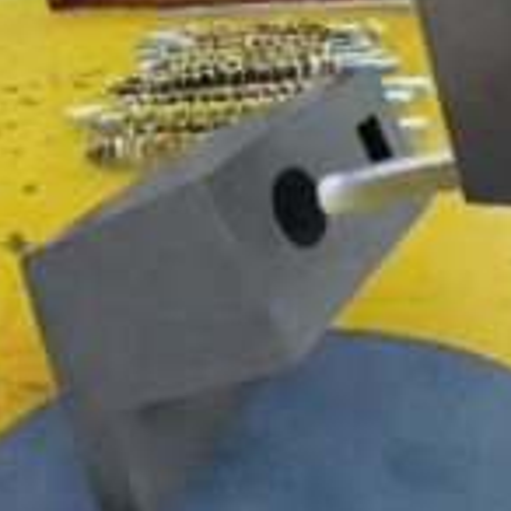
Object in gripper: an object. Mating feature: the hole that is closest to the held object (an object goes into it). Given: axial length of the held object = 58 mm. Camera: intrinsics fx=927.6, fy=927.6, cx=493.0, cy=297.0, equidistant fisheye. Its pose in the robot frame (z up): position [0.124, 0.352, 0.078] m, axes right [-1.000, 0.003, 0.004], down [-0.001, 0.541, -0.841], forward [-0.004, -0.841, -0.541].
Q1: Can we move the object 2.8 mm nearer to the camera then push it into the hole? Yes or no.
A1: No. That move goes the wrong way. Swing the object's tail end 6 degrees toward the top of the picture and 5 degrees further from the camera, pivoting on its leading end. Shift the object 2.8 mm further from the camera. Then push it straight in.

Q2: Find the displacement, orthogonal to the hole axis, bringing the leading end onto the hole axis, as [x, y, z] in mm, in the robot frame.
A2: [-1.0, -2.5, -0.8]

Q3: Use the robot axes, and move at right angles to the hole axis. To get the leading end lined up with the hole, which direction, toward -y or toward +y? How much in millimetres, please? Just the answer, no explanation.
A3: 2.5 mm -y

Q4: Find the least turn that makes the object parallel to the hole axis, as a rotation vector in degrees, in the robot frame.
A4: [4, 4, 6]
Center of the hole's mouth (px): (300, 207)
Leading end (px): (324, 197)
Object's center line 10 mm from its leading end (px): (427, 177)
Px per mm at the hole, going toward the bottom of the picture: 11.4
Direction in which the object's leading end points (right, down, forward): [-0.88, 0.10, 0.46]
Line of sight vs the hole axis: 56 degrees
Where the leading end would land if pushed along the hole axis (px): (283, 212)
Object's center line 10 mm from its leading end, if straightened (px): (428, 161)
